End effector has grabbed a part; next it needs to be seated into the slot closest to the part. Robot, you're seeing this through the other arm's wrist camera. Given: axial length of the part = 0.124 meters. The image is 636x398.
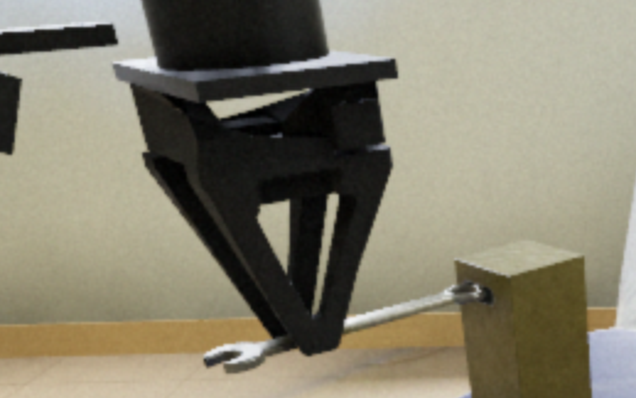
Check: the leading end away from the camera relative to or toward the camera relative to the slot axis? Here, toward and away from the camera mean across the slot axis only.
toward
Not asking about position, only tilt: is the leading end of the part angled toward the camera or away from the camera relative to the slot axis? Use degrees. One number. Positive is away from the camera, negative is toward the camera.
-1
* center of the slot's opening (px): x=478, y=293
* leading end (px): x=481, y=288
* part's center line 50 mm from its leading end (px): x=381, y=316
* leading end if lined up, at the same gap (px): x=477, y=293
